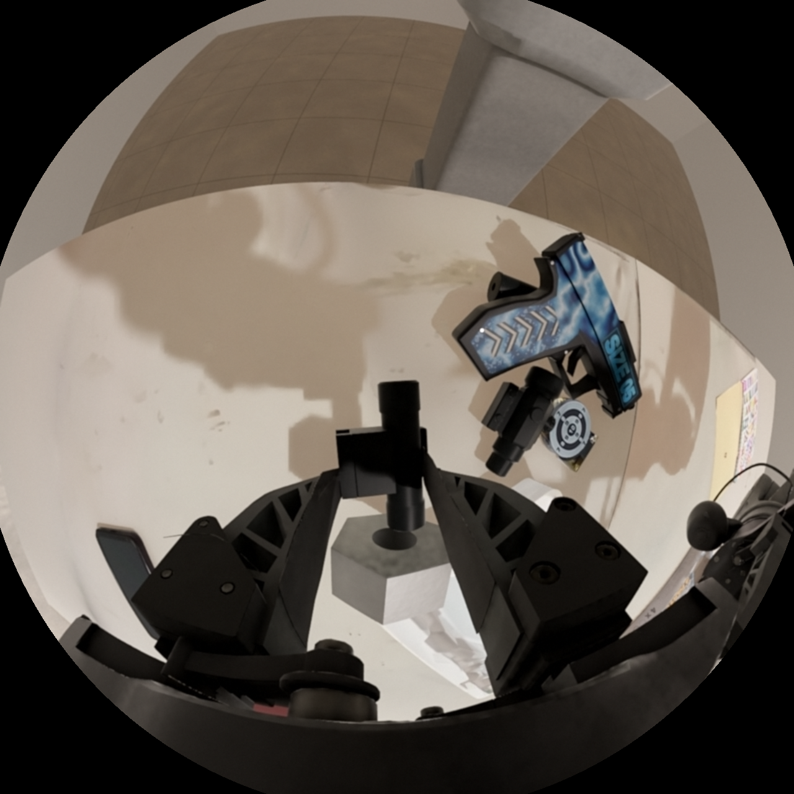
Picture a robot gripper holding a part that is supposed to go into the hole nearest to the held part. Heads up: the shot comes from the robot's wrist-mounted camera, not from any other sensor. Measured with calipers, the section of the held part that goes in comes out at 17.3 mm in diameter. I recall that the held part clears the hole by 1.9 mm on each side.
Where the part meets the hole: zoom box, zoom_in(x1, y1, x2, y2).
zoom_in(310, 400, 550, 640)
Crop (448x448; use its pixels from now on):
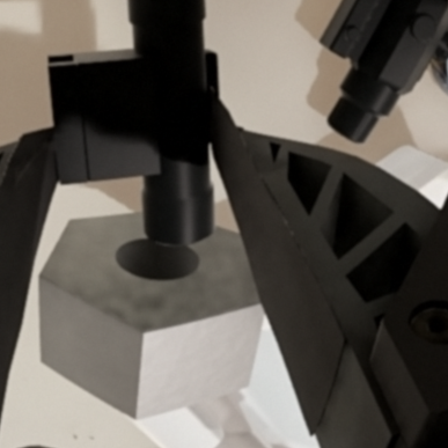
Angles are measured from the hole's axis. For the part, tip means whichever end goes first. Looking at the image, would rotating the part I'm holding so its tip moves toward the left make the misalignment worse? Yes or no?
No
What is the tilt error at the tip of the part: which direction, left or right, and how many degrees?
Right, 8°
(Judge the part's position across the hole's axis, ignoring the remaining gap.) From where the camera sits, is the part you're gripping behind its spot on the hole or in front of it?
In front
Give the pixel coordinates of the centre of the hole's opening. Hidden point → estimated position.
(157,257)
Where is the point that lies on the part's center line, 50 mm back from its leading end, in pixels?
(167,27)
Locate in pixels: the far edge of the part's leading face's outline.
(180,216)
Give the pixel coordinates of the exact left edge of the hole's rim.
(115,253)
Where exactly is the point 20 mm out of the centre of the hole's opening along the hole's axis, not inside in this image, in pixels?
(163,187)
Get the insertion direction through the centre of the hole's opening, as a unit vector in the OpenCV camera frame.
[-0.08, 1.00, 0.06]
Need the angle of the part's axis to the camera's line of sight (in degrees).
62°
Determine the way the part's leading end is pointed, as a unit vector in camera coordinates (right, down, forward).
[0.06, 1.00, 0.04]
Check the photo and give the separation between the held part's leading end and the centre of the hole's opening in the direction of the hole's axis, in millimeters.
9.2 mm
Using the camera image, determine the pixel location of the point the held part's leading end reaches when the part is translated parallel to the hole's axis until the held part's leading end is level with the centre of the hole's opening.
(176,262)
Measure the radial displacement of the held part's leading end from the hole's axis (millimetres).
5.0 mm
